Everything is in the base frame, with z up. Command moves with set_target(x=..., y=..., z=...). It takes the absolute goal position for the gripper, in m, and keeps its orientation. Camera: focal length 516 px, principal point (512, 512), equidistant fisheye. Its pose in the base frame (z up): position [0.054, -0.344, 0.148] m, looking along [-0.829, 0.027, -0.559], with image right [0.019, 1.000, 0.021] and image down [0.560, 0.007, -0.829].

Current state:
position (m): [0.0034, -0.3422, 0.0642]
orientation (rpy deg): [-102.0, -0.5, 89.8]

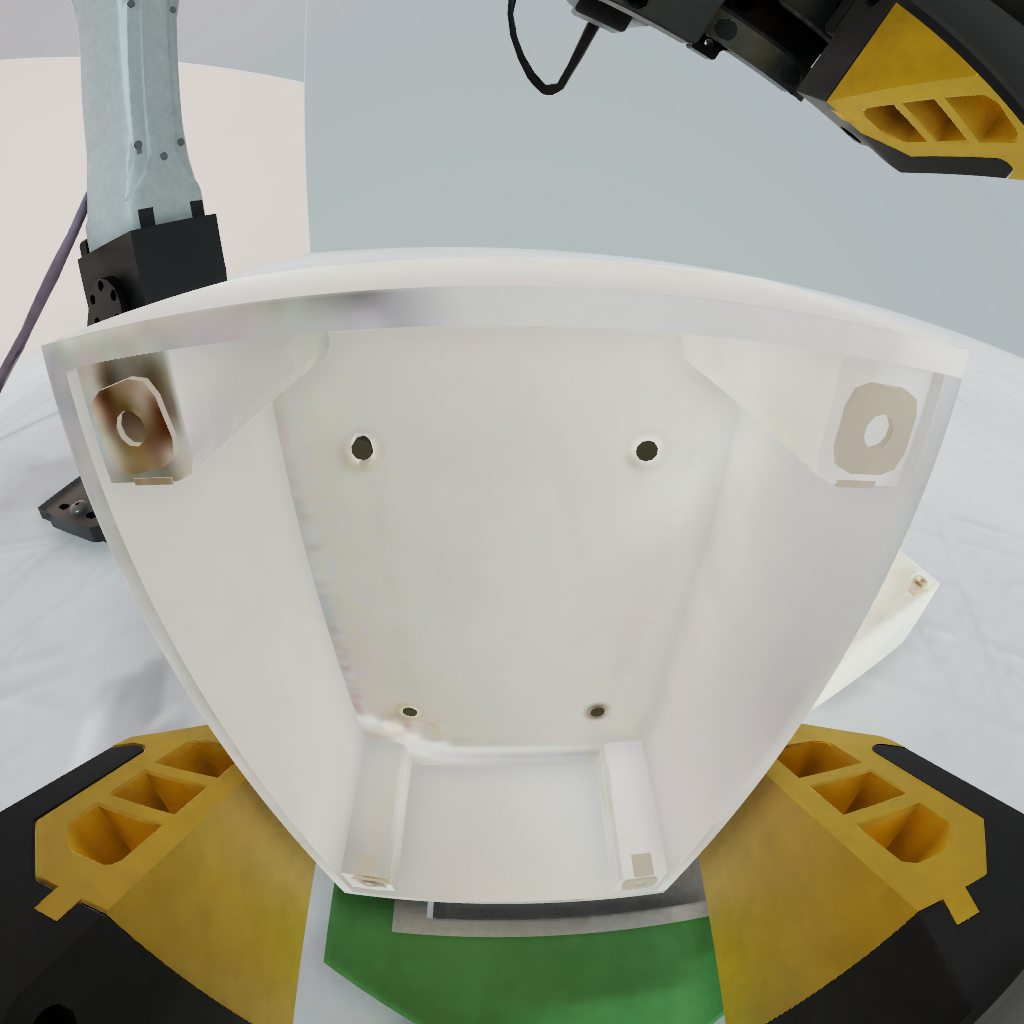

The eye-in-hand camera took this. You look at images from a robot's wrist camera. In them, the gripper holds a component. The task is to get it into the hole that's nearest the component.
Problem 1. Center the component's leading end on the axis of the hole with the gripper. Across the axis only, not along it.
set_target(x=0.0035, y=-0.3247, z=0.0642)
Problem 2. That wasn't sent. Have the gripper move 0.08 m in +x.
set_target(x=0.0834, y=-0.3422, z=0.0642)
